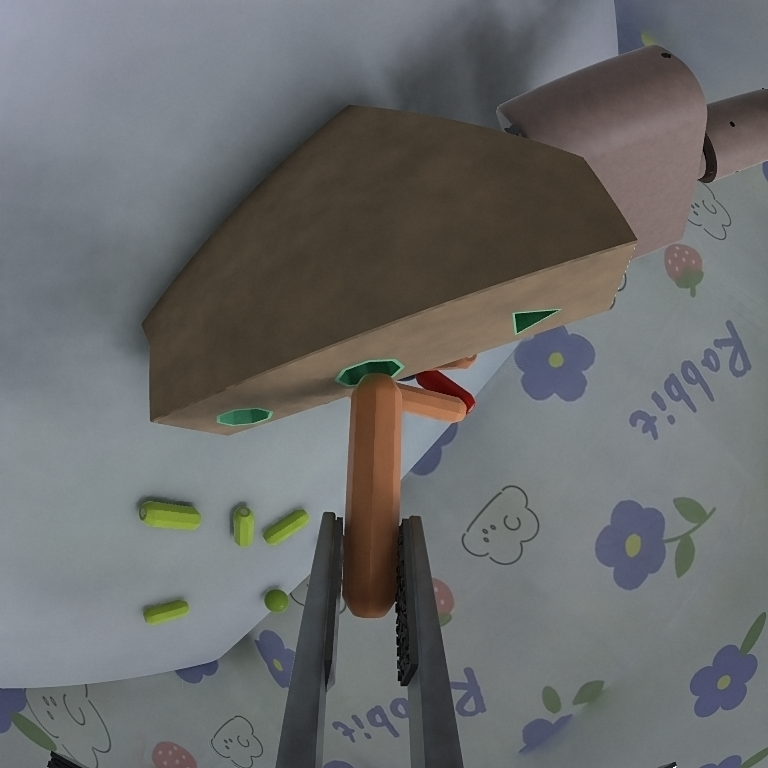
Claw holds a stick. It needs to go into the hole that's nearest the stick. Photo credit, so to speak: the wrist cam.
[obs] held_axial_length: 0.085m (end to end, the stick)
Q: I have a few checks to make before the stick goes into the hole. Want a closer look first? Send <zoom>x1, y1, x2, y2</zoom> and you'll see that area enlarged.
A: <zoom>280, 290, 540, 550</zoom>
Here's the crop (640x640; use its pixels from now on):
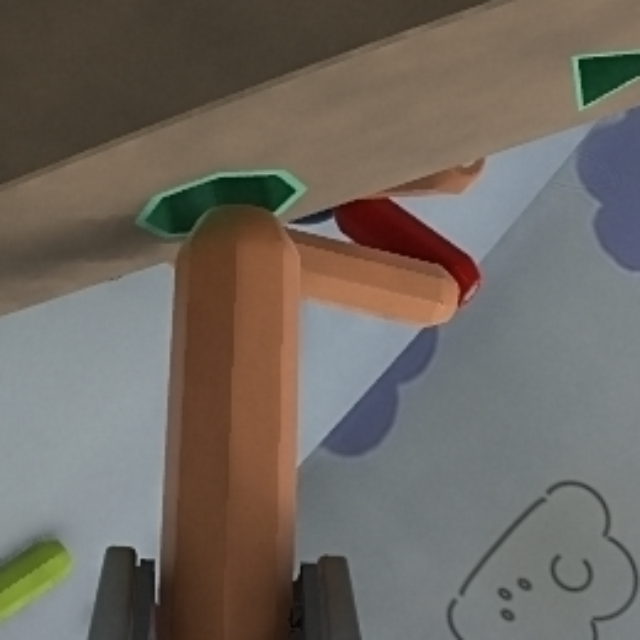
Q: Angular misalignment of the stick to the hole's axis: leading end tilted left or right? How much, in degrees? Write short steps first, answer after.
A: Leading end at (239, 216)
50 mm back along its center line: (227, 557)
If it were straight, that would be at (314, 549)
The difference has a component of 86.5 px left
At about 7.24 px/mm, that's 86.5 / 7.24 = 11.9 mm
Its tail end leans asin(11.9 / 50) = 14° that way, so its leading end points right
=> Right, 14°
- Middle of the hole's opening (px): (221, 205)
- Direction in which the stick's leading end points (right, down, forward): [0.03, -0.94, 0.35]
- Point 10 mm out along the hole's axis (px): (234, 269)
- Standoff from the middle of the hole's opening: 1.6 mm
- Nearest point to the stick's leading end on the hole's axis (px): (223, 215)
